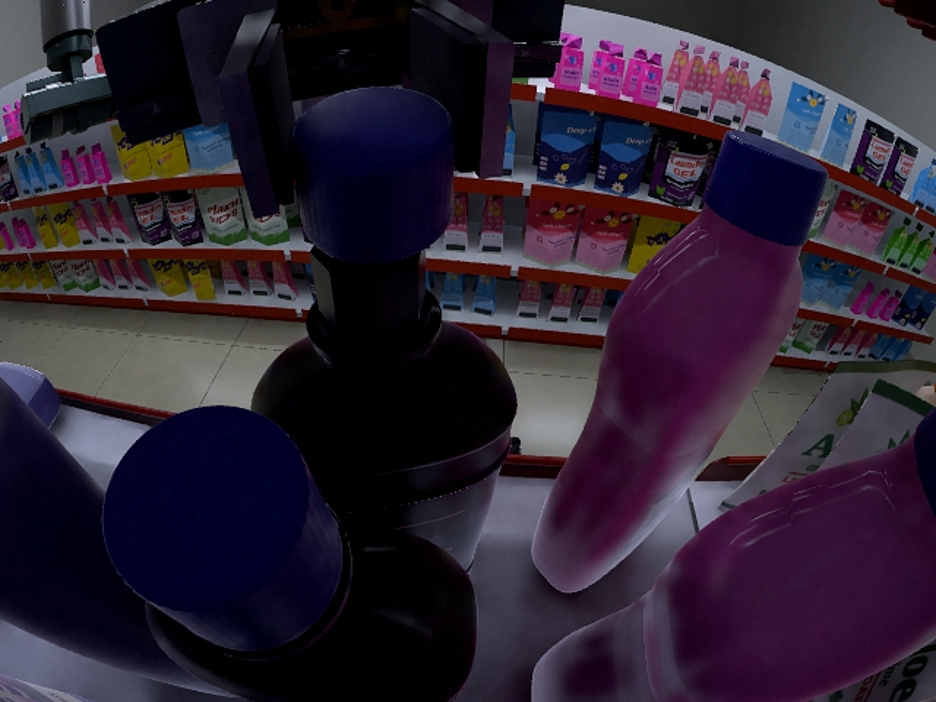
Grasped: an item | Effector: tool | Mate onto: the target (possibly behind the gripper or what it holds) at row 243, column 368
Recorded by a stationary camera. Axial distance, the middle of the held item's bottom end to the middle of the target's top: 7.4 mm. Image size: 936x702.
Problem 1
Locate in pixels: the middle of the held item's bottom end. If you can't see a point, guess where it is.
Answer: [377, 207]

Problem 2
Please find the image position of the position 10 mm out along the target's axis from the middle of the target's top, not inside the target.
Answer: [365, 197]

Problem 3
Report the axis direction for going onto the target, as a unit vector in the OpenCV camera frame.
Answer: [-0.07, 0.72, 0.69]

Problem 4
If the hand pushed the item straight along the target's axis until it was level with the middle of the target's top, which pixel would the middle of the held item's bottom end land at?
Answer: [378, 241]

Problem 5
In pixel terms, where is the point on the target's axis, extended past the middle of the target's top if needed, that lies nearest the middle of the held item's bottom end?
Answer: [366, 209]

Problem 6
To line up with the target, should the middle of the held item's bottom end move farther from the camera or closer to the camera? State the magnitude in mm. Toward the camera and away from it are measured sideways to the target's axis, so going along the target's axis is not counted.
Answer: 0.7 mm closer

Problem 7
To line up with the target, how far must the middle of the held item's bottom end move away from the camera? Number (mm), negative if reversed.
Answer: -0.7

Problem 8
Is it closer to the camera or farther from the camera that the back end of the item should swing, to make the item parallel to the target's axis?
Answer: Farther
